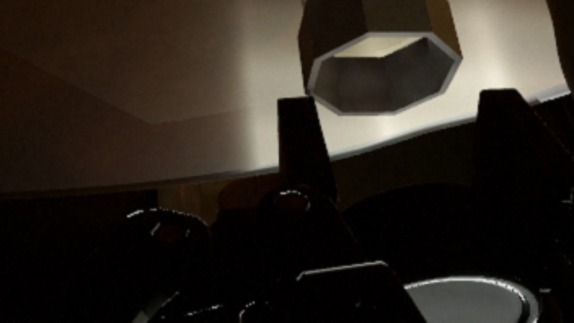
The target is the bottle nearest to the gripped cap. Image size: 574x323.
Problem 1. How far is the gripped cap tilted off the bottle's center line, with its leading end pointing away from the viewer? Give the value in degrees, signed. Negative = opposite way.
8

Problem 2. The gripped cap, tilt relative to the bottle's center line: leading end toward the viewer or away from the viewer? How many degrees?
Away, 8°

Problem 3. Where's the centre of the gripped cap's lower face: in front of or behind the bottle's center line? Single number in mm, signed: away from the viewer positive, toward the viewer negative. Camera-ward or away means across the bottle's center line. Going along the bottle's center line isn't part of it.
7.3

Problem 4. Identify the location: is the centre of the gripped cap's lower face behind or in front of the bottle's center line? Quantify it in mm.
Behind, 7.3 mm
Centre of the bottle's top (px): (382, 76)
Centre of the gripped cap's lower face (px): (414, 237)
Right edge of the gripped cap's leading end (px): (515, 218)
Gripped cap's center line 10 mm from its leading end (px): (425, 288)
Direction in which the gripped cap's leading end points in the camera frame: [-0.06, -0.75, 0.66]
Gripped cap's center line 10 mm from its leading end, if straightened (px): (424, 291)
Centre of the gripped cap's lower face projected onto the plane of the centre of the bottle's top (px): (387, 96)
